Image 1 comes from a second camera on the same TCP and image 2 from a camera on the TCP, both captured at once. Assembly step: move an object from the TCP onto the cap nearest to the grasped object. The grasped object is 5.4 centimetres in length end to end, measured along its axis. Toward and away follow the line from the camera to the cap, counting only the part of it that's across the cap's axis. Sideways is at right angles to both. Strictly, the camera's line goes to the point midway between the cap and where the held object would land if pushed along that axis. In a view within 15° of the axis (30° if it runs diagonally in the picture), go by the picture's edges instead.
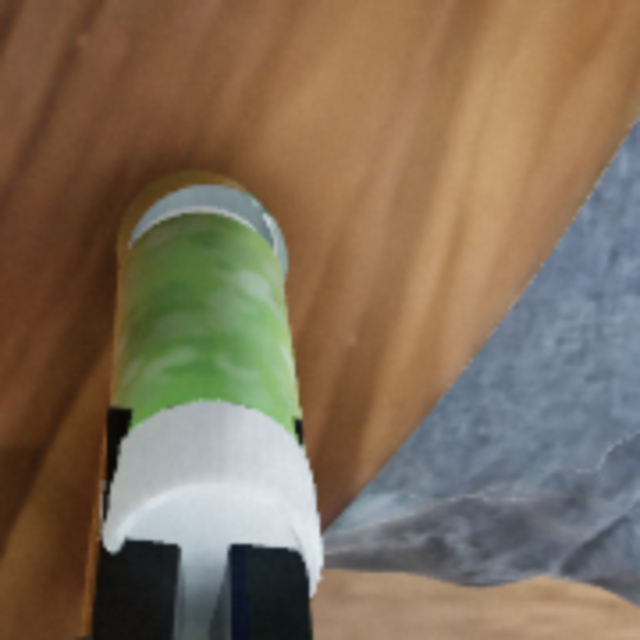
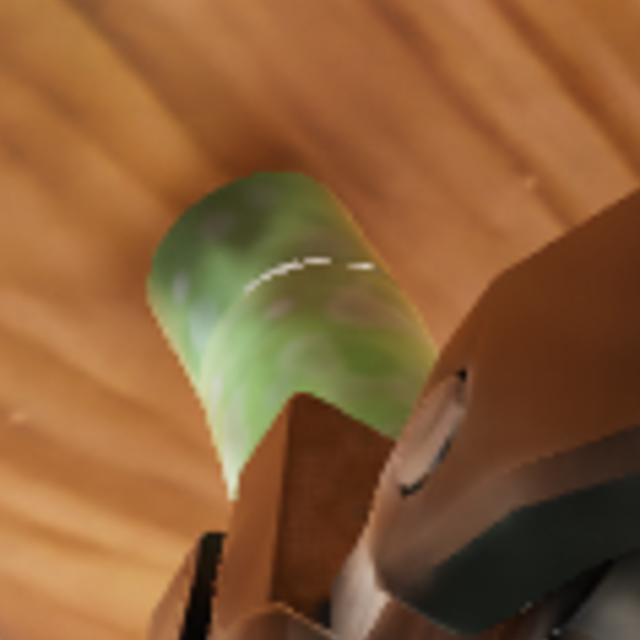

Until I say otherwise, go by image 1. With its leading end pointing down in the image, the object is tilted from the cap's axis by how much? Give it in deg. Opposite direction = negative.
-17

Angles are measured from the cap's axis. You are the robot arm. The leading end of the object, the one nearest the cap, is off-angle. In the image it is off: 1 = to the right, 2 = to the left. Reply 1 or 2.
1

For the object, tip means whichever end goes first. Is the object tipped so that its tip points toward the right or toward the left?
Its tip points toward the right.

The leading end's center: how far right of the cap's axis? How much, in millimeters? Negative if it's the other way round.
-0.6
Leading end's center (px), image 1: [199, 267]
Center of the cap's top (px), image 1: [200, 256]
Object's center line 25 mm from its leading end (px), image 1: [201, 386]
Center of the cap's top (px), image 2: [288, 318]
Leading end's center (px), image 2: [304, 339]
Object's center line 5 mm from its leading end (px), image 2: [316, 370]
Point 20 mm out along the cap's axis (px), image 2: [395, 486]
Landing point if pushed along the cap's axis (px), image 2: [286, 311]
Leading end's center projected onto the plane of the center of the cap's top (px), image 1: [195, 261]
